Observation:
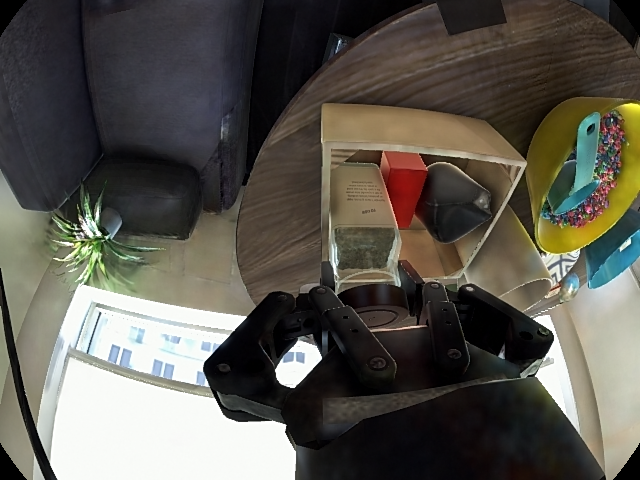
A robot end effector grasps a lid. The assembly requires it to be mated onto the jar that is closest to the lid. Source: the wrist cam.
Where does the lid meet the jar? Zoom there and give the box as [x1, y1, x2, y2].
[310, 220, 450, 360]
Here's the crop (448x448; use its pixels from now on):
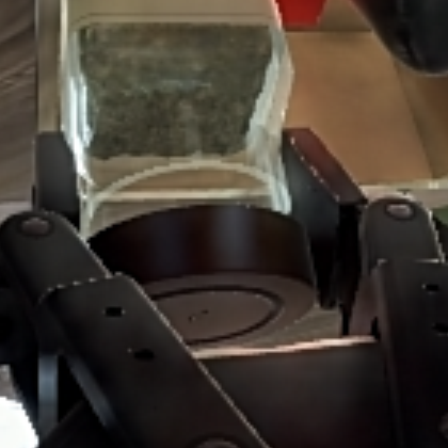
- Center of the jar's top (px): [185, 222]
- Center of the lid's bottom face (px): [190, 256]
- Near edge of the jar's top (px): [177, 162]
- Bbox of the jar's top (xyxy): [80, 160, 290, 271]
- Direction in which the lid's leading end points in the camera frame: [-0.01, -0.80, 0.60]
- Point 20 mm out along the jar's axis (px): [197, 323]
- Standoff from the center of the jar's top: 2.4 mm
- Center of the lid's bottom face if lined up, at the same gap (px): [186, 233]
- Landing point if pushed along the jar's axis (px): [189, 245]

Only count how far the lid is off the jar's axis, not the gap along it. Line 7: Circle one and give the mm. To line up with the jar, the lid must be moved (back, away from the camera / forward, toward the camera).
Forward, toward the camera, 9.1 mm

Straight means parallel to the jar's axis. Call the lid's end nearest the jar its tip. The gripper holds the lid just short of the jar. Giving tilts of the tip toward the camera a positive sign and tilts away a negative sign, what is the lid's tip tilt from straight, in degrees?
+4°

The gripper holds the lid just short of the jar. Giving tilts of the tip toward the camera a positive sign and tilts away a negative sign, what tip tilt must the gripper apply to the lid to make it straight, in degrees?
-4°
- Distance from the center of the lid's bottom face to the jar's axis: 9.1 mm
